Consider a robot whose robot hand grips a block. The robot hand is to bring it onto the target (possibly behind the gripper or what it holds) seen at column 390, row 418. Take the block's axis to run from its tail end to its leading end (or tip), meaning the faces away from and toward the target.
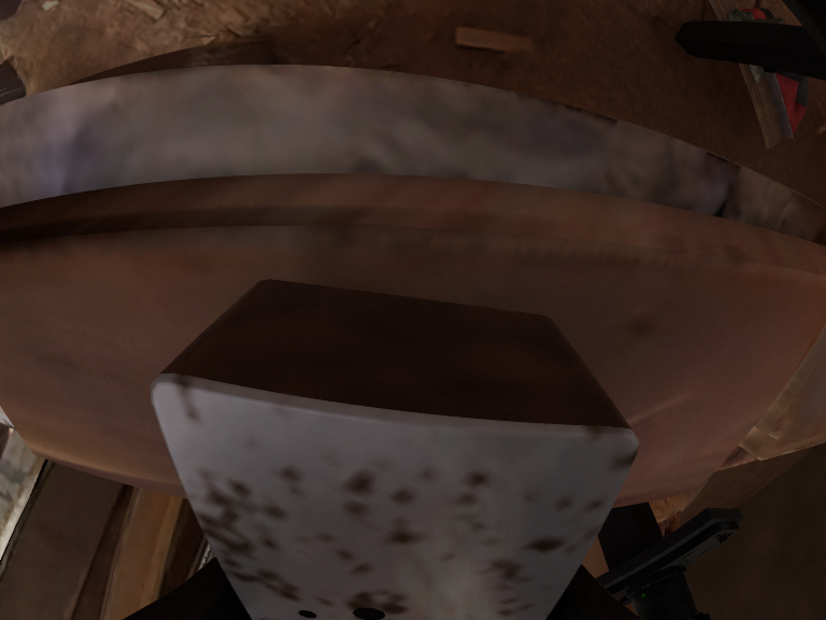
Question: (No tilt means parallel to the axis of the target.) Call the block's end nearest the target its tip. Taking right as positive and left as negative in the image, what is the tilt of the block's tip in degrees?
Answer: 4°

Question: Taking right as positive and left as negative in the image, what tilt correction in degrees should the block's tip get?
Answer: -4°

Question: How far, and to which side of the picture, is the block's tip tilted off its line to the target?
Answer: 4° to the right

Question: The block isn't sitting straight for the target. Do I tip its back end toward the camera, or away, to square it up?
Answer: Away

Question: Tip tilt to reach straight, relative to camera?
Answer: 12° toward the camera.

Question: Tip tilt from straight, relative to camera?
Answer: 12° away from the camera.

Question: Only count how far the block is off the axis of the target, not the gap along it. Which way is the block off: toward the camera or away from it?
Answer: Away from the camera, 11.0 mm.

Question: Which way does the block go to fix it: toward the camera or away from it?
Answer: Toward the camera, 11.0 mm.

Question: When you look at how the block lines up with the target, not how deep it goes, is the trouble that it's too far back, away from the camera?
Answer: Yes

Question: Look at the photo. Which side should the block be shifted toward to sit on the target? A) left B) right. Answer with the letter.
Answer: A
